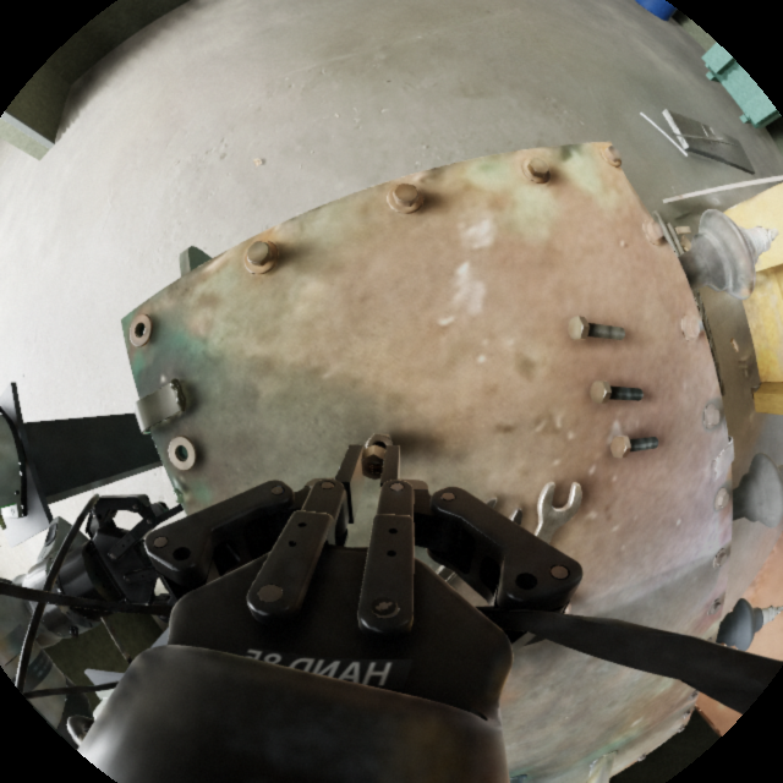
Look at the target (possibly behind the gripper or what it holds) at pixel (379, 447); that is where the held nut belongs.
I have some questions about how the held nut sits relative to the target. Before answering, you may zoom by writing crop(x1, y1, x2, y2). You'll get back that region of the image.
crop(310, 380, 440, 510)
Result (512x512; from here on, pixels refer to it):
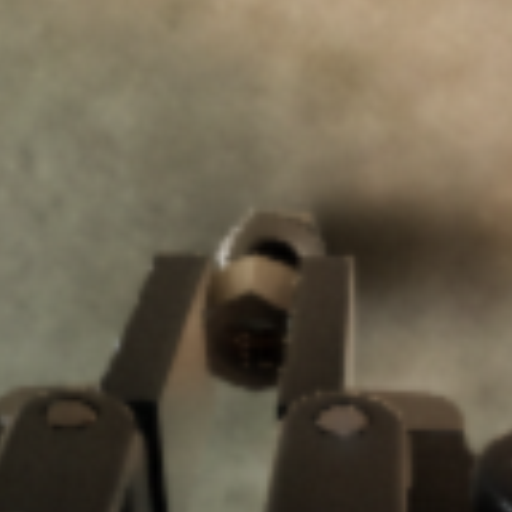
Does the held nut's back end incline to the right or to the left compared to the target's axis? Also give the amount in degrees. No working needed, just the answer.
left, 5°
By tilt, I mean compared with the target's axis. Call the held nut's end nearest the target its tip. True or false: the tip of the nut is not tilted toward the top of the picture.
False
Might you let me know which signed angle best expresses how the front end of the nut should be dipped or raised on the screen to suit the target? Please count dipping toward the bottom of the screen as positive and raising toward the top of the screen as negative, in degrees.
+27°
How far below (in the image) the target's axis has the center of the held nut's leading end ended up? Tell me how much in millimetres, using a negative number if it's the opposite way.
2
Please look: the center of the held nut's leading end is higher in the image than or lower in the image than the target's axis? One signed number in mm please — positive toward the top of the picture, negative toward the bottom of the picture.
-2
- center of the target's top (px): (274, 265)
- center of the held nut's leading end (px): (259, 302)
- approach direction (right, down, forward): [-0.03, 0.00, 1.00]
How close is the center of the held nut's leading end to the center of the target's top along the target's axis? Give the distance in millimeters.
Unclear when looking along the axis: roughly 5 to 24 mm. A side view would settle it.
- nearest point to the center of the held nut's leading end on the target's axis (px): (274, 289)
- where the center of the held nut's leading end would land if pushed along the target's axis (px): (261, 277)
